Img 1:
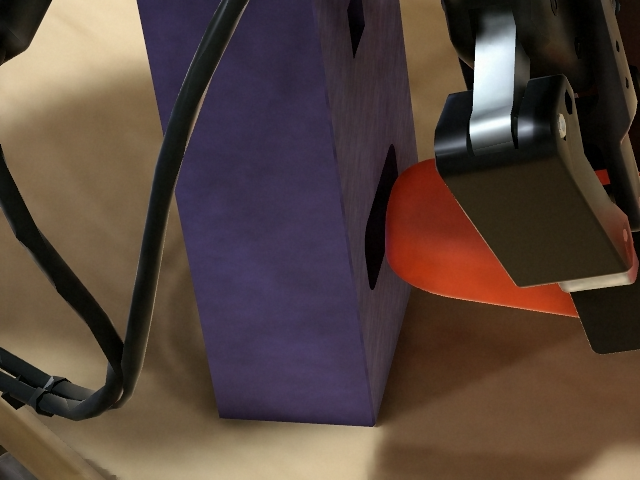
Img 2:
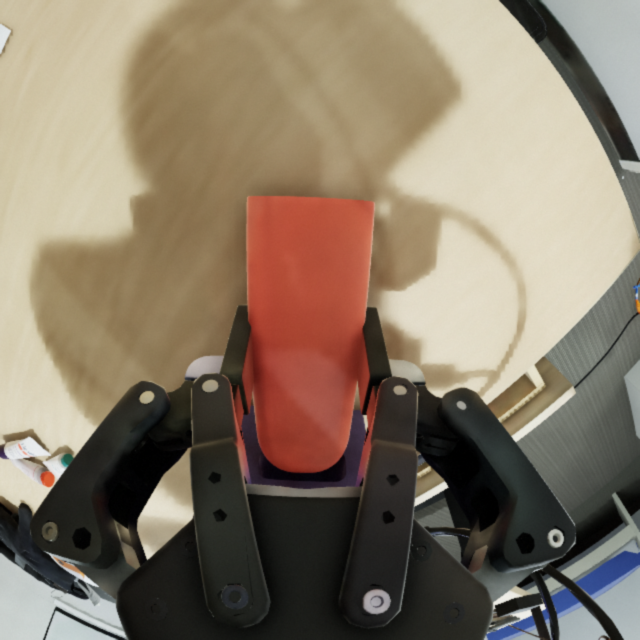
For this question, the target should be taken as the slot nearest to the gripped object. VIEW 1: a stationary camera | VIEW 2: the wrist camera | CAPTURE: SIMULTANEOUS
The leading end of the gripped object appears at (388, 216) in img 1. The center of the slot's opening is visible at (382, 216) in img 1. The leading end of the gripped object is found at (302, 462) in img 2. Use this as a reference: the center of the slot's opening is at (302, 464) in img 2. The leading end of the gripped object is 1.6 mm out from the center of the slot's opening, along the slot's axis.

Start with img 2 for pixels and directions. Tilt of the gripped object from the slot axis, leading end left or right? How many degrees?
0°
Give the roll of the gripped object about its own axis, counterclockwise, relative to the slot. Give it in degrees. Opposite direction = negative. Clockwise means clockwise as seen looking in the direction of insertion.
2
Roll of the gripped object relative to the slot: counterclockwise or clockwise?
Counterclockwise
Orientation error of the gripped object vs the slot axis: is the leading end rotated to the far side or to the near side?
Near side
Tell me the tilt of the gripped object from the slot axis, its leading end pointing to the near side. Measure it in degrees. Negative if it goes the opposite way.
7
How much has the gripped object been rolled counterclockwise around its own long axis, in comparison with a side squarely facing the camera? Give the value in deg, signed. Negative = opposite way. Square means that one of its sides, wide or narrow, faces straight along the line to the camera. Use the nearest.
1
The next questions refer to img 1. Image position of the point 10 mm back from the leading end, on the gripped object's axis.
(427, 221)
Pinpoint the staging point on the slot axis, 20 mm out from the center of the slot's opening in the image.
(460, 218)
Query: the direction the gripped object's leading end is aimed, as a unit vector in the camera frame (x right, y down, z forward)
[-0.98, -0.13, 0.14]
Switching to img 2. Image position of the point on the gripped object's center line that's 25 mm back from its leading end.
(303, 420)
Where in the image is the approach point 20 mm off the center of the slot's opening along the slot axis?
(303, 435)
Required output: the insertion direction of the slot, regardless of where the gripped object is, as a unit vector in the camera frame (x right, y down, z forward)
[-0.05, 0.90, 0.43]
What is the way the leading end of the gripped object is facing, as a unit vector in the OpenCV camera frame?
[-0.05, 0.95, 0.32]
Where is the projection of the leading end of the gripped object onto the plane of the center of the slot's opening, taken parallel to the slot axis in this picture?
(302, 464)
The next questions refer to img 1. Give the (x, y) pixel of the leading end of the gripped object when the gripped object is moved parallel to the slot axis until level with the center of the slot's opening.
(382, 216)
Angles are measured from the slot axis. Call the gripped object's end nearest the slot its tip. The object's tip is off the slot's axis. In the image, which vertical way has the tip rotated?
Up
